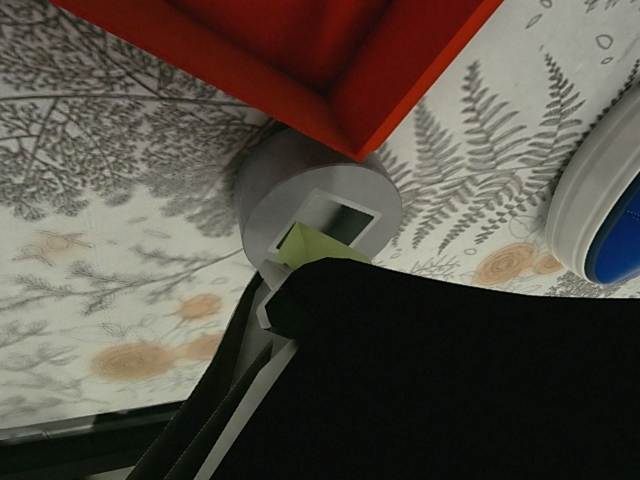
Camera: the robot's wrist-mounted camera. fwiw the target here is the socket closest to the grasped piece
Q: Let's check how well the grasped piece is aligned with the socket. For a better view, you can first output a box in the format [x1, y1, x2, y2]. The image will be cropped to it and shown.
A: [130, 50, 460, 380]
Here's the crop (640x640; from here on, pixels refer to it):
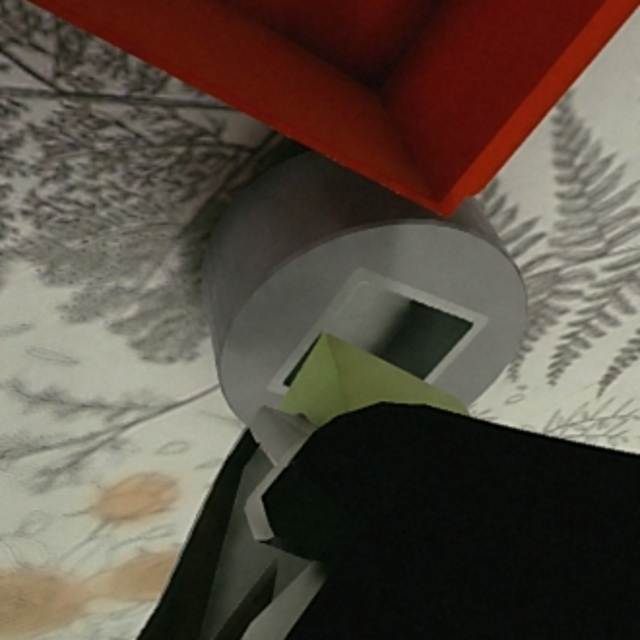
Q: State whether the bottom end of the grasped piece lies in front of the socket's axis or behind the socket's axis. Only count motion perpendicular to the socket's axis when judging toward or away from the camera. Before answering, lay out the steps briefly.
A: Leading end at (353, 431), socket at (378, 353)
Gap along the axis ≈ 21.6 mm
Pushed straight in, it lands at (322, 334)
Its miss has a component of 36.7 px toward the viewer
Scale that way ≈ 3.89 px/mm
Offset = 36.7 / 3.89 = 9.4 mm
=> in front
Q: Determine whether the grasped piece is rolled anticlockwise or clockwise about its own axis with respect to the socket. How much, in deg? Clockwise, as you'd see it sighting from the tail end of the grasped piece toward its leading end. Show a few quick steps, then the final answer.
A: Across its leading end, its midline runs from (312, 494) to (396, 365)
Matched to the socket, that would run from (313, 495) to (394, 364)
So it's rolled about 1° clockwise
=> clockwise, 1 degree
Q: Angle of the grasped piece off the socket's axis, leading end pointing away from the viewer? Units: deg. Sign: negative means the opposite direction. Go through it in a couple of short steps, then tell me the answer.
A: If it were straight, the grasped piece would be seen about 53° from end-on
It's seen about 30° from end-on
Its tail end leans 53 - 30 = 23° toward the viewer, so its leading end points away from the viewer
=> 23
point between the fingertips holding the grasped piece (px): (395, 449)
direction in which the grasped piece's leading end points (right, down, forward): [-0.17, -0.41, 0.90]
